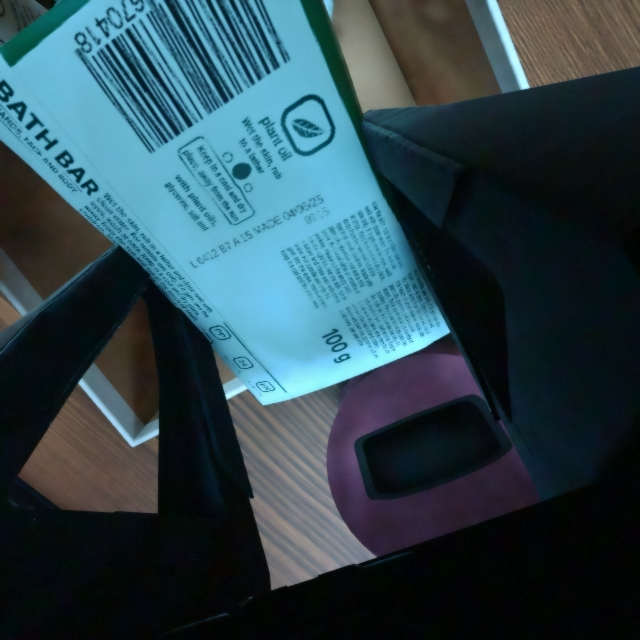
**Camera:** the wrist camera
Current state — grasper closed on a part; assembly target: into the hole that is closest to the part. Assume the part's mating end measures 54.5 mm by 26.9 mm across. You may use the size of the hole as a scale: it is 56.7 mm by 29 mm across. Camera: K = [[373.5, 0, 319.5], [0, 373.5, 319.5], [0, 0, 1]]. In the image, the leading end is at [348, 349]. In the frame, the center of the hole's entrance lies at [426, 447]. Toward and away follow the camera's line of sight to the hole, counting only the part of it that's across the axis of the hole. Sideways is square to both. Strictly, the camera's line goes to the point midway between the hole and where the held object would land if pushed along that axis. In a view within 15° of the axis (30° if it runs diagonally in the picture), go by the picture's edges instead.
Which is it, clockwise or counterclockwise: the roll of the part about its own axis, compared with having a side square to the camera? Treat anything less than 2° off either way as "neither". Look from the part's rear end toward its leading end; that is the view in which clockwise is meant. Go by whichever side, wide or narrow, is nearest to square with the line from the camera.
Clockwise
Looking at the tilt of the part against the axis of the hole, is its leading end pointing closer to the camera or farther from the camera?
Closer
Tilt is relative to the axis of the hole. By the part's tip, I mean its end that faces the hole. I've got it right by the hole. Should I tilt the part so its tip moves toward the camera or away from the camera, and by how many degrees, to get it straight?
Tip away from the camera, 12°
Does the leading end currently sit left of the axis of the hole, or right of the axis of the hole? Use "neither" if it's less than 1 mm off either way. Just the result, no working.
Left
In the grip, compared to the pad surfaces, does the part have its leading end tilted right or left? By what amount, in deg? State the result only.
Right, 1°
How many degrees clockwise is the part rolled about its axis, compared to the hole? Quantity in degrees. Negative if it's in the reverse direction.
+4
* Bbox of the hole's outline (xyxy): [362, 401, 500, 492]
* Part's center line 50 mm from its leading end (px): [251, 193]
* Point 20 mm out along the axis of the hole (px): [417, 430]
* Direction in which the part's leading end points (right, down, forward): [0.45, 0.70, 0.56]
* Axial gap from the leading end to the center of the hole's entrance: 86.3 mm
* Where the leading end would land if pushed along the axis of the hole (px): [413, 449]
